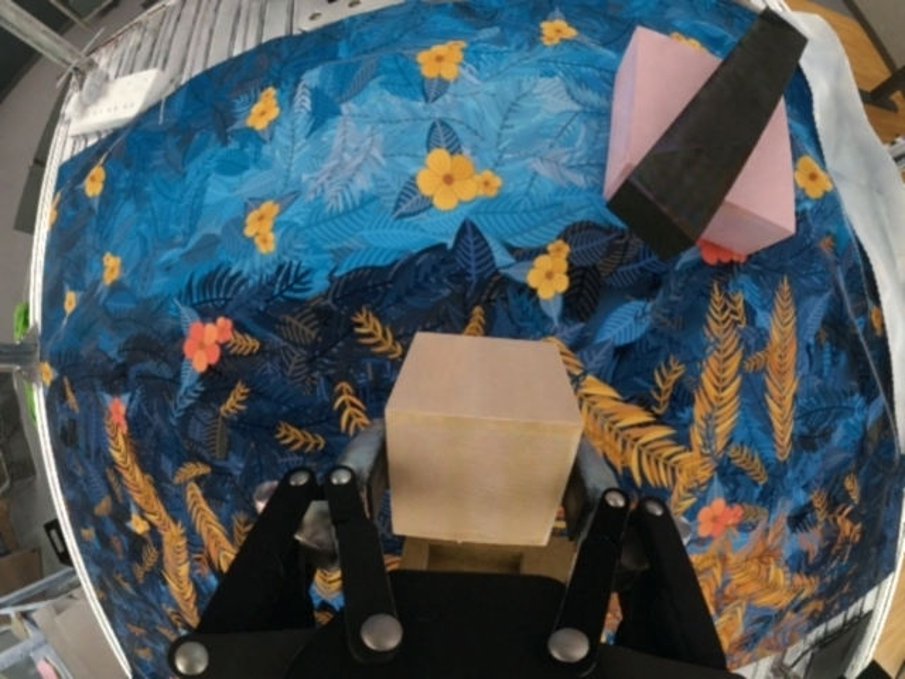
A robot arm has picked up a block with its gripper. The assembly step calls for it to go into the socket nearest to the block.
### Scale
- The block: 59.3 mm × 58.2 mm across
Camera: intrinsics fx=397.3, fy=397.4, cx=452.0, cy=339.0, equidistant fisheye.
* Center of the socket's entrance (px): (472, 586)
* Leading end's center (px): (473, 490)
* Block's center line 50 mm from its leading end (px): (483, 394)
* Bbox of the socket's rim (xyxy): [412, 543, 524, 632]
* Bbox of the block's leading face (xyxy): [392, 442, 546, 546]
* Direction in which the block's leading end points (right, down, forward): [-0.05, 0.91, 0.41]
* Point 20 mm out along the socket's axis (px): (475, 568)
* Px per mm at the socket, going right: 1.7
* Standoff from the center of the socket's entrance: 89 mm
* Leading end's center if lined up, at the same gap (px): (488, 480)
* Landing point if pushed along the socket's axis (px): (460, 595)
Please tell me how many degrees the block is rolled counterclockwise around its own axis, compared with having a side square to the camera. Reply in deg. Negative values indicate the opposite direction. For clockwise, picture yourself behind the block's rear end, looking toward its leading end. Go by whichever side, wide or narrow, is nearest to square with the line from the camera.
+2
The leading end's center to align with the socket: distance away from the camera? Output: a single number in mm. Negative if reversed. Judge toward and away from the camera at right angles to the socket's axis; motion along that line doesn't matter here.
+7
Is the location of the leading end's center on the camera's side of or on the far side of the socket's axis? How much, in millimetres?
Camera's side, 7 mm
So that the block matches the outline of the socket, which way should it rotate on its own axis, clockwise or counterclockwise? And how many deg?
Clockwise, 1°
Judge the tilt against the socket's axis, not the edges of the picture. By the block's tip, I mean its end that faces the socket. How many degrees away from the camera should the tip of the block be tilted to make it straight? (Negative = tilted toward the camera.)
-2°
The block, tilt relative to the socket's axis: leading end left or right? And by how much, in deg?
Left, 1°
